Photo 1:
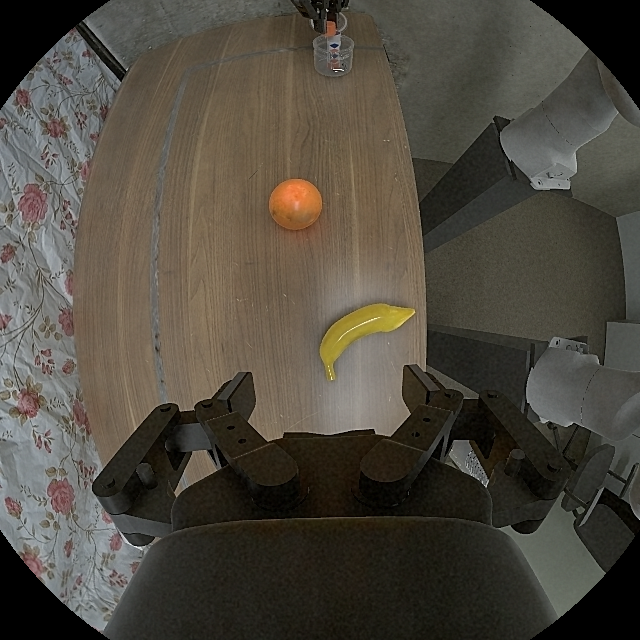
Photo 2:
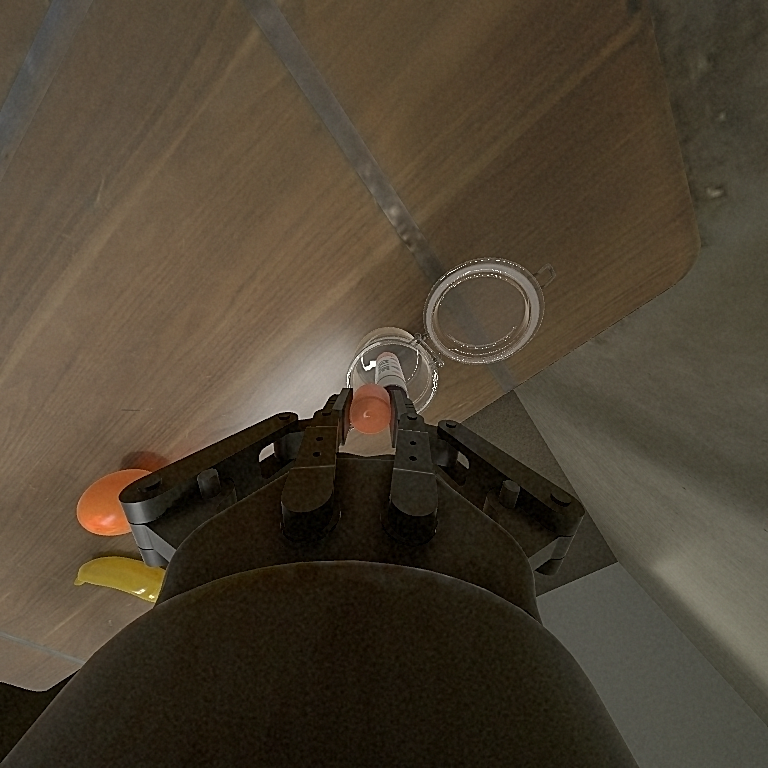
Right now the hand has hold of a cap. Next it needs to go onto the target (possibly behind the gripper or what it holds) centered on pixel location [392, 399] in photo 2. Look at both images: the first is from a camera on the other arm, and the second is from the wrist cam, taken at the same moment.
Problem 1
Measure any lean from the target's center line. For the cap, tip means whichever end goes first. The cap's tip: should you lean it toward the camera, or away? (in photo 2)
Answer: toward
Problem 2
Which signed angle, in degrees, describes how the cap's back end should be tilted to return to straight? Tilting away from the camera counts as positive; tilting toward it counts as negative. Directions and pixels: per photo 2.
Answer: +3°
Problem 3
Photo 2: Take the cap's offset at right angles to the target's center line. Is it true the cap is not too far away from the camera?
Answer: Yes
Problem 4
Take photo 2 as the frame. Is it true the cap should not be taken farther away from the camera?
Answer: No
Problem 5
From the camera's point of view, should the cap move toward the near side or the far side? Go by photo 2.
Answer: Toward the far side.
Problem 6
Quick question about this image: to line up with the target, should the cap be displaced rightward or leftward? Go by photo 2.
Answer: It should be displaced rightward.
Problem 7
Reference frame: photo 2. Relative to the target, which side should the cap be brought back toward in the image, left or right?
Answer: Right
